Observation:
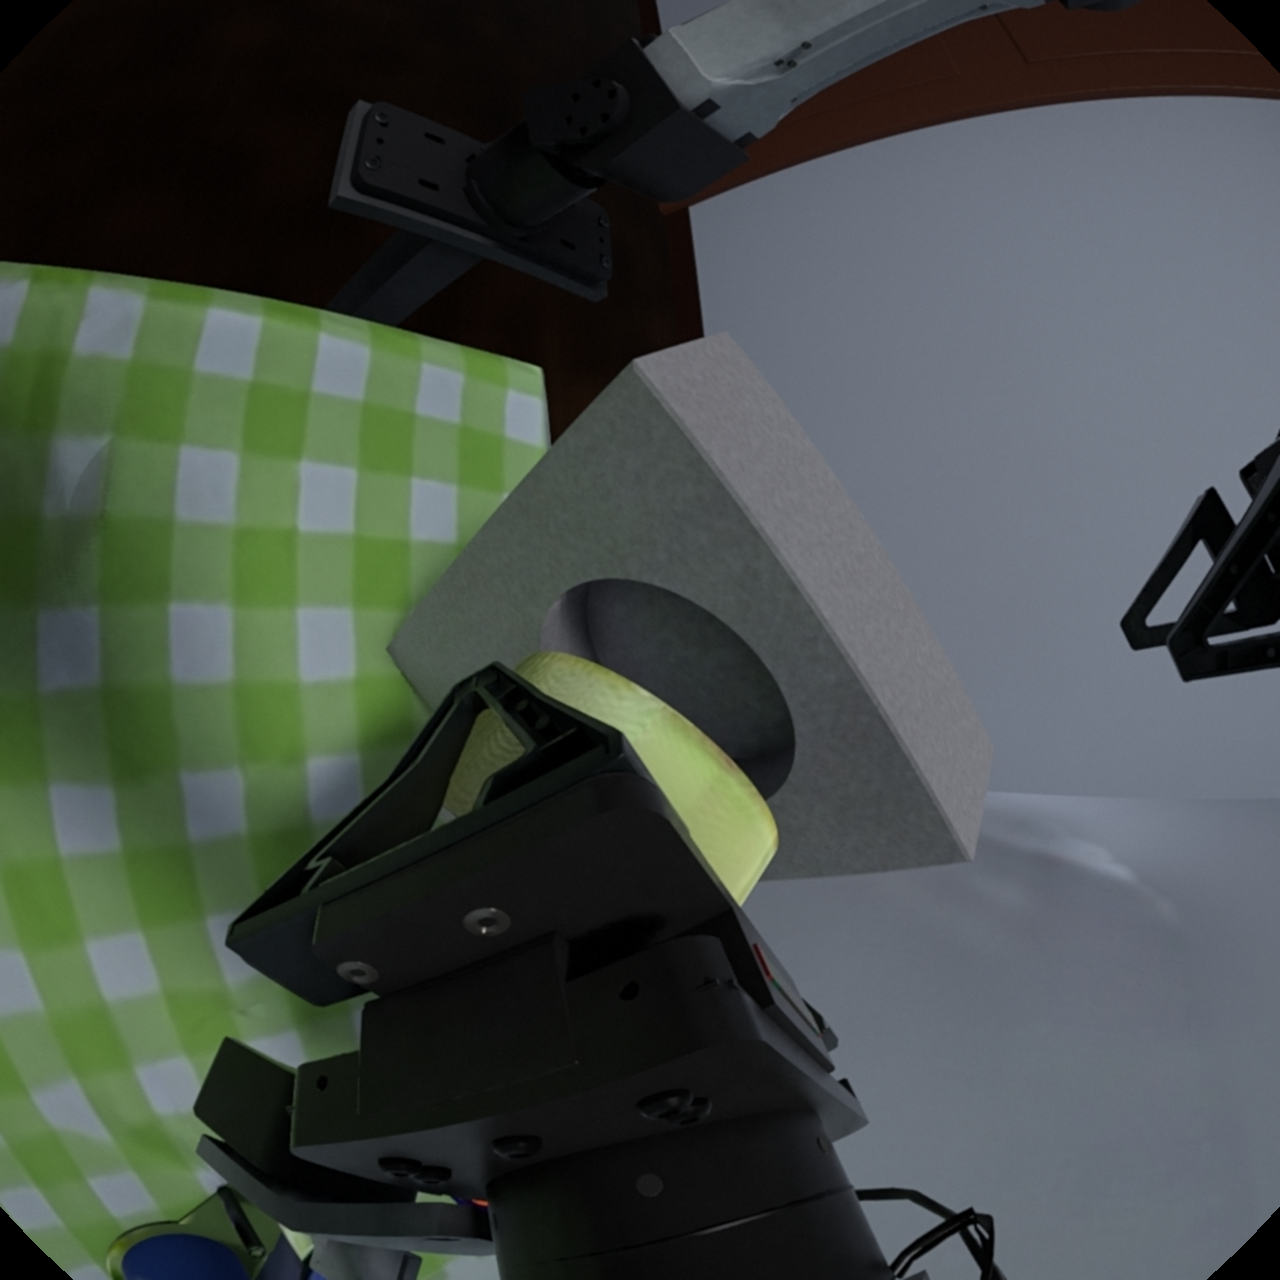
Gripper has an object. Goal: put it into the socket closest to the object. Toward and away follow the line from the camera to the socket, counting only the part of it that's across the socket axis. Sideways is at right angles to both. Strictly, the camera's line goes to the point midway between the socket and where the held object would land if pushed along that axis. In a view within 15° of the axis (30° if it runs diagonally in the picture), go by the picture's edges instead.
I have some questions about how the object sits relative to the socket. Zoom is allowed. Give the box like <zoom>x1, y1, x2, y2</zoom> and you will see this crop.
<zoom>360, 460, 1000, 1100</zoom>
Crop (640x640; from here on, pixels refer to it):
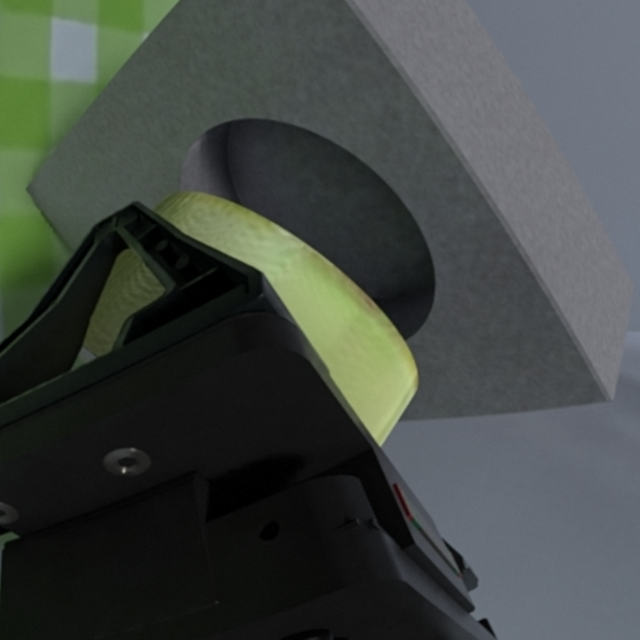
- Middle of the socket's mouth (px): (296, 248)
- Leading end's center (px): (279, 307)
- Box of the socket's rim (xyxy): [181, 118, 435, 350]
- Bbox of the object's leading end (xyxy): [159, 190, 418, 401]
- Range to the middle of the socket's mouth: 17.3 cm
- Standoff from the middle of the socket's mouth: 22.0 mm
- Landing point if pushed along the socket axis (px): (319, 255)

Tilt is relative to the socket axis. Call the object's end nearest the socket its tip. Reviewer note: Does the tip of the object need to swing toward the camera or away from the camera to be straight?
The tip needs to swing 13° away from the camera.

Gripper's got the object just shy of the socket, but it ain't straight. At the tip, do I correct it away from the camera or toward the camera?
Away

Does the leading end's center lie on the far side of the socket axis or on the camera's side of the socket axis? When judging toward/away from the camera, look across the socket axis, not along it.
Camera's side
